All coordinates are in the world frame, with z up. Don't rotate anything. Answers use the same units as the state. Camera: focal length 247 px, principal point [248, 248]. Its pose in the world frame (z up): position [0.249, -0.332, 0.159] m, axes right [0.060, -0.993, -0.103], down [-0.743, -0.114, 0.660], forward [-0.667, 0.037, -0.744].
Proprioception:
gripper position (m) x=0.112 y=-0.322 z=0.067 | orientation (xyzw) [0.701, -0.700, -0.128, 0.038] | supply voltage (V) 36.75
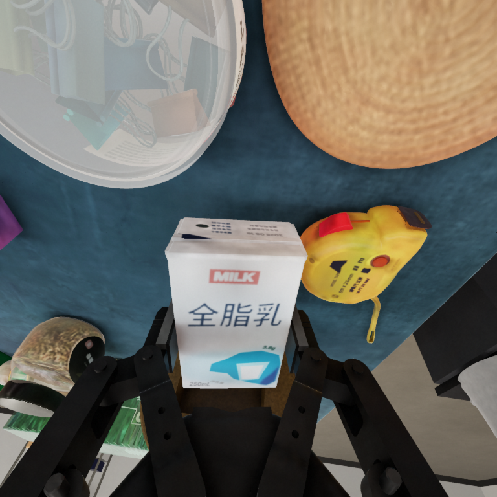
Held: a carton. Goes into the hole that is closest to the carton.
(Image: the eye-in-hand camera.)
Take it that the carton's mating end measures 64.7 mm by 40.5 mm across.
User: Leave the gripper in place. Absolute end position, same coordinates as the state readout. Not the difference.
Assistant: x=0.112 y=-0.322 z=0.067
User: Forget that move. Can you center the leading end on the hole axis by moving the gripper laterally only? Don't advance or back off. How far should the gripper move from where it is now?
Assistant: x=0.000 y=0.006 z=0.006
